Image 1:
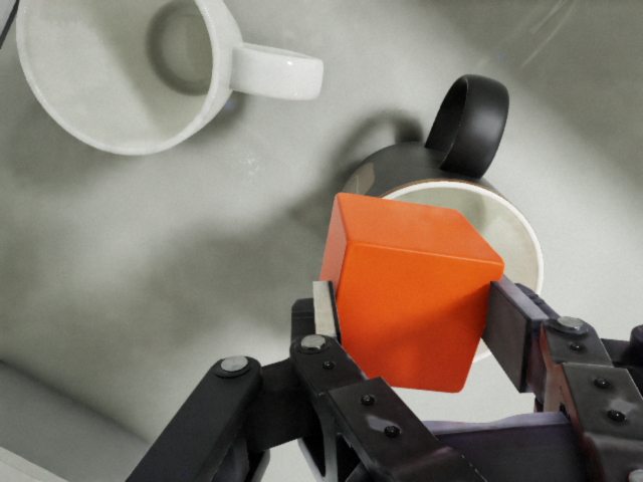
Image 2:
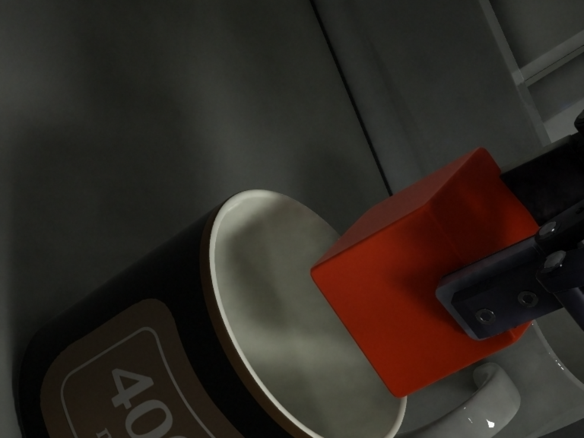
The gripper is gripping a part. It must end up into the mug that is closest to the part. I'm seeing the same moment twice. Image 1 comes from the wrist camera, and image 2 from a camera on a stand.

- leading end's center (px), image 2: (381, 302)
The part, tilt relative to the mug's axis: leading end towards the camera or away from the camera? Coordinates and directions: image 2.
away
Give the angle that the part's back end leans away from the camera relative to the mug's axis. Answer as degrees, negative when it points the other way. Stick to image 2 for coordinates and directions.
-5
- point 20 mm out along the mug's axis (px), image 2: (361, 289)
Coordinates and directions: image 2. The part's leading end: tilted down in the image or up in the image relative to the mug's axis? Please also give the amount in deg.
1° up
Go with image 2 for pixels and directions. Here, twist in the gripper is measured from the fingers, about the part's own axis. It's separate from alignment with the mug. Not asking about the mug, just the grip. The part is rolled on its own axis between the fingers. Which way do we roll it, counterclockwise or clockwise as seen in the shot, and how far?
Counterclockwise, 13°
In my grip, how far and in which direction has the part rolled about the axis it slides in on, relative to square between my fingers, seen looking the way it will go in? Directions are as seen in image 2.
13° clockwise
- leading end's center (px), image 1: (384, 258)
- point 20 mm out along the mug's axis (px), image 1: (443, 307)
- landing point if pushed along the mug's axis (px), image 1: (382, 250)
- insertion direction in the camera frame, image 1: [0.04, -0.37, 0.93]
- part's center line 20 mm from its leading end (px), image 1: (393, 281)
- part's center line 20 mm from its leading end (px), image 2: (427, 278)
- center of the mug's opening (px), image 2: (312, 317)
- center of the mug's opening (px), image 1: (434, 283)
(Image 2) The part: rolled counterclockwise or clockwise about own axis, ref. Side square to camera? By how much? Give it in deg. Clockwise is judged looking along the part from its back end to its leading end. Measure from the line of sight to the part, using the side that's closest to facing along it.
11° counterclockwise
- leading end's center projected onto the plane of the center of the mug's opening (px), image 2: (361, 314)
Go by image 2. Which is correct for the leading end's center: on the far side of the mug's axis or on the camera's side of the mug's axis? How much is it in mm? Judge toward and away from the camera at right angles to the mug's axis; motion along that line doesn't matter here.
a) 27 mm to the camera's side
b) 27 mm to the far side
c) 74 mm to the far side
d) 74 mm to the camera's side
b
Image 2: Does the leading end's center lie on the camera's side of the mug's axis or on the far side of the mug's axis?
far side
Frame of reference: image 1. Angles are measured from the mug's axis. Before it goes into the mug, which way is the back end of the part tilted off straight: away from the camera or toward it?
The back end is tilted 2° away from the camera.
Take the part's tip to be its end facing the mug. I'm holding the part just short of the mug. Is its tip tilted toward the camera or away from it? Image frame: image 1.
Toward the camera.
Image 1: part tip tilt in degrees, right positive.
-5
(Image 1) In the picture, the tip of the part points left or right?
left
